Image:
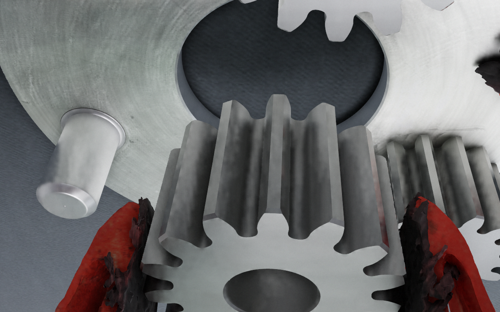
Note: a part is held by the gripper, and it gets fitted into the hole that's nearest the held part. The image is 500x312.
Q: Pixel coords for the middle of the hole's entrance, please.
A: [280, 87]
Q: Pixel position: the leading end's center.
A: [276, 179]
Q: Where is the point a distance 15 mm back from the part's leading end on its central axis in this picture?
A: [273, 241]
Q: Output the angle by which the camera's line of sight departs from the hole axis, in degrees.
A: 41
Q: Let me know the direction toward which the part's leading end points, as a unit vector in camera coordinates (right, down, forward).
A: [0.06, -0.70, 0.71]
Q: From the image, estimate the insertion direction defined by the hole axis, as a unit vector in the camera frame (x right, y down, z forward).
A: [0.06, -0.76, 0.65]
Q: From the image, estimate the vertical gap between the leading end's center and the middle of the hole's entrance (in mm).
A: 31
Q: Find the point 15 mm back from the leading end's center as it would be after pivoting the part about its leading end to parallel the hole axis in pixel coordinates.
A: [273, 245]
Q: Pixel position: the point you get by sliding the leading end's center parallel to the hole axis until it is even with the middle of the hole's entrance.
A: [281, 76]
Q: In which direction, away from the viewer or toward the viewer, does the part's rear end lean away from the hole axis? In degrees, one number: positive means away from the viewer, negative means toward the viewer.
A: -5
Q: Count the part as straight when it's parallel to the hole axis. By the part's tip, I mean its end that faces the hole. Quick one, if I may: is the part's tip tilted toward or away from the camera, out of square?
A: Away
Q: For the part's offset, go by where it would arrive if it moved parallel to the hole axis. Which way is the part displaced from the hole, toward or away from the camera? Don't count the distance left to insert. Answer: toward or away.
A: toward
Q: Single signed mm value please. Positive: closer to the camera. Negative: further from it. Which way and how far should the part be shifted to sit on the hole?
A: -3
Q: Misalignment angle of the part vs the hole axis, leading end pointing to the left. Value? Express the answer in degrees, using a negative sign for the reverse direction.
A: 0
